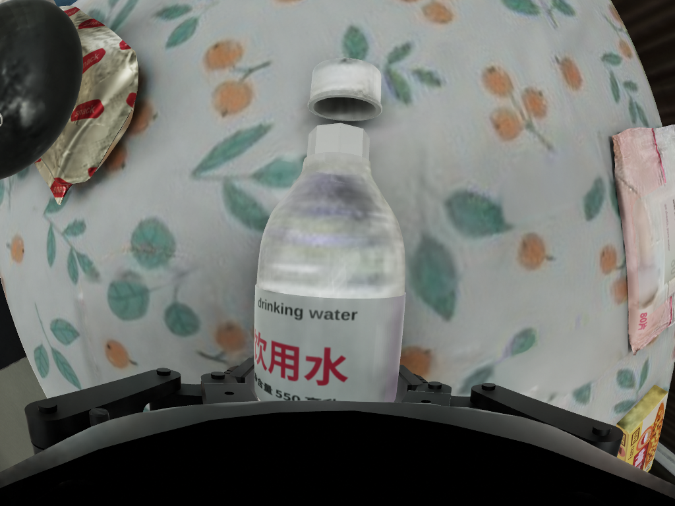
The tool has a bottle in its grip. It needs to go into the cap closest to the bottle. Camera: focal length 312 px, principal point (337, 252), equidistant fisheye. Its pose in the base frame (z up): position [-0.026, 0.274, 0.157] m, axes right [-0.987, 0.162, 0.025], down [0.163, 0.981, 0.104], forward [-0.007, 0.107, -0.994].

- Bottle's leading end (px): (339, 135)
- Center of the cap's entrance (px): (344, 109)
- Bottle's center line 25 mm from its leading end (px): (336, 192)
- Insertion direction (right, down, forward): [0.06, -0.99, -0.09]
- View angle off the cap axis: 68.8 degrees
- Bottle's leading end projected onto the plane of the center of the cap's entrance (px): (341, 109)
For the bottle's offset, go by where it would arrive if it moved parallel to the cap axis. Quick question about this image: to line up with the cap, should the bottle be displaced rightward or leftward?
It should be displaced rightward.
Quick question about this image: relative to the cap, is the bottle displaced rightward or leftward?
It's displaced leftward.
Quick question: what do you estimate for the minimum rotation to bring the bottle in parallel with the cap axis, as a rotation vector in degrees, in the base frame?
[-6, 1, 0]
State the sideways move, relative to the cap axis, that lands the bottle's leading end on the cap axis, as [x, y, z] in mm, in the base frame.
[-1.5, 0.3, 0.9]
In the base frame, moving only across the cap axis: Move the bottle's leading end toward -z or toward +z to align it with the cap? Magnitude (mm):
1 mm +z
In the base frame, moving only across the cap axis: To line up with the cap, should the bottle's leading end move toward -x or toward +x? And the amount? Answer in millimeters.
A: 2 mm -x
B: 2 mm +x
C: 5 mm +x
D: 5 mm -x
A
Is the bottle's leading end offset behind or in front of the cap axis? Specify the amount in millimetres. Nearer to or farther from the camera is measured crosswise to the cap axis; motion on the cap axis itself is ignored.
1 mm behind
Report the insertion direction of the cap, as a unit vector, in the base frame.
[-0.22, -0.97, -0.01]
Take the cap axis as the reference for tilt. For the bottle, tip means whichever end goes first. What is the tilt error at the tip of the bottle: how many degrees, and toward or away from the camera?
6.0° away from the camera
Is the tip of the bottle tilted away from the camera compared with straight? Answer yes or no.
yes
